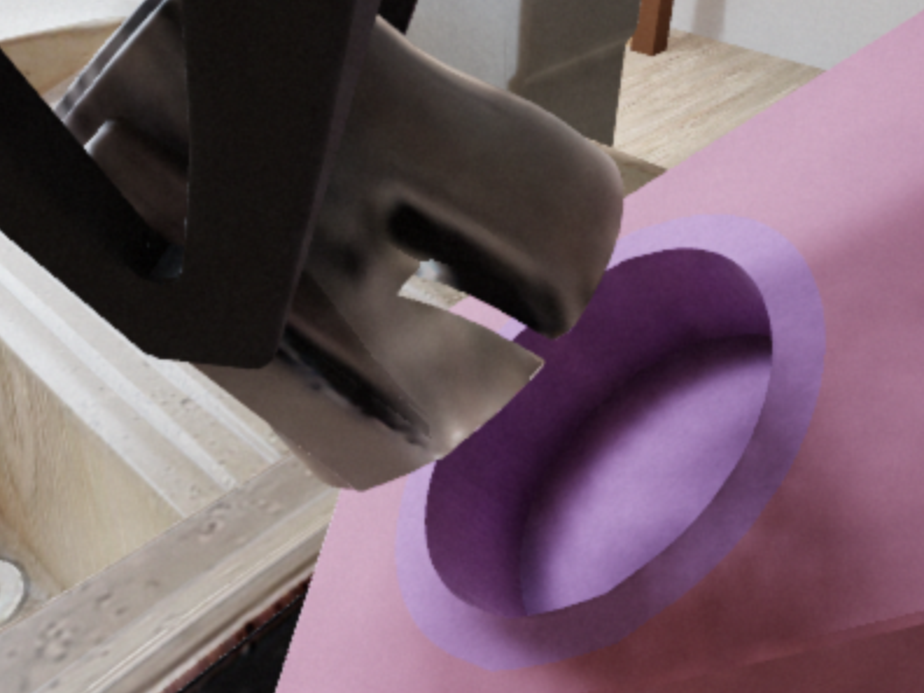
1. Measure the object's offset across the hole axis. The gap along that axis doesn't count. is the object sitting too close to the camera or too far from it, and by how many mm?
too far from the camera, 4.4 mm

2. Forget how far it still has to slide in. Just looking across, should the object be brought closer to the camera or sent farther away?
closer

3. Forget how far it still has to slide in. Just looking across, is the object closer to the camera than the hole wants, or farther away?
farther away
